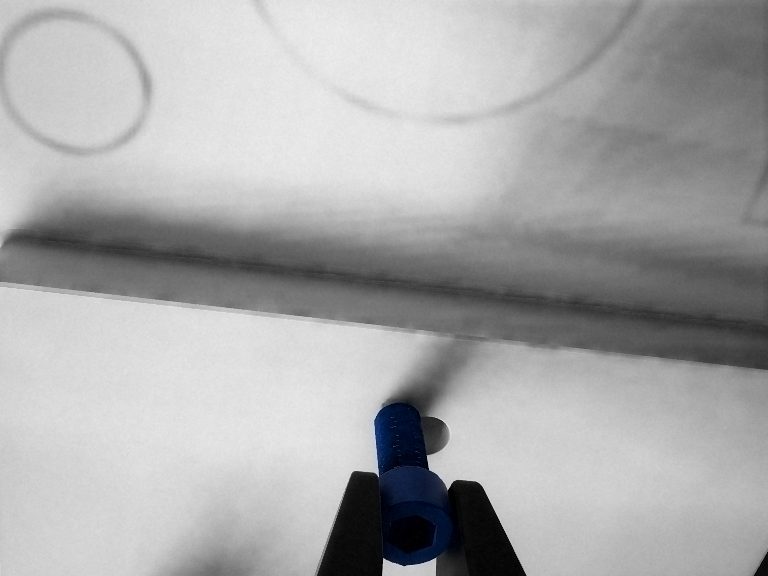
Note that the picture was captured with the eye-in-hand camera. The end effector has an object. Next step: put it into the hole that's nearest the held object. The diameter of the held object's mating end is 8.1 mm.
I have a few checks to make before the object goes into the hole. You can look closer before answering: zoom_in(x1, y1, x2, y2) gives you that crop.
zoom_in(300, 300, 550, 550)
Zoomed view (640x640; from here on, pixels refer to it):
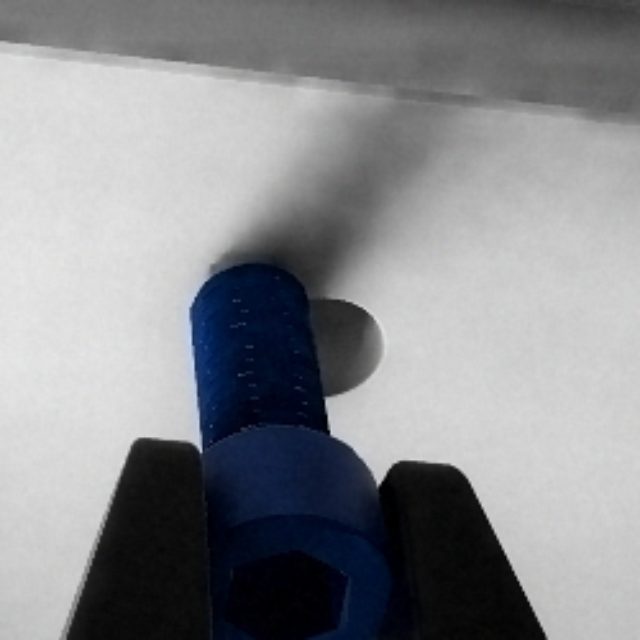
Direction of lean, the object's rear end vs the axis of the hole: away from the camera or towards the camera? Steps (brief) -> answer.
If it were straight, the object would be seen about 41° from end-on
It's seen about 36° from end-on
Its rear end leans 41 - 36 = 5° towards the camera, so its leading end points away from the camera
Answer: Towards
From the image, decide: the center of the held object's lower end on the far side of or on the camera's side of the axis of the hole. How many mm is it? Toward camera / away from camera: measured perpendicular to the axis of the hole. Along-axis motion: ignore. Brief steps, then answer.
Leading end at [249, 307], hole at [318, 349]
Gap along the axis ≈ 0.6 mm
Pushed straight in, it lands at [248, 301]
Its miss has a component of 55.8 px towards the camera
Scale that way ≈ 11.0 px/mm
Offset = 55.8 / 11.0 = 5.1 mm
Answer: Camera's side, 5.1 mm
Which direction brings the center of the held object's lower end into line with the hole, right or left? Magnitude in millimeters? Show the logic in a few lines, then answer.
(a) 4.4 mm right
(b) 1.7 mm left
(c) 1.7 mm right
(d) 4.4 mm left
Leading end at [249, 307], hole at [318, 349]
Gap along the axis ≈ 0.6 mm
Pushed straight in, it lands at [248, 301]
Its miss has a component of 64.3 px left
Scale that way ≈ 14.57 px/mm
Offset = 64.3 / 14.57 = 4.4 mm
Answer: a
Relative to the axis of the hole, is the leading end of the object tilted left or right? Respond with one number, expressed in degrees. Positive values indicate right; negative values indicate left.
-1
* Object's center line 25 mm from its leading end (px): [280, 559]
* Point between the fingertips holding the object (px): [255, 483]
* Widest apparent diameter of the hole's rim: 130 px
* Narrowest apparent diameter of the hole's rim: 97 px
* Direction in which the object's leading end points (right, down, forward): [-0.06, -0.46, 0.88]
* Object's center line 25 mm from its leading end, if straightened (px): [276, 588]
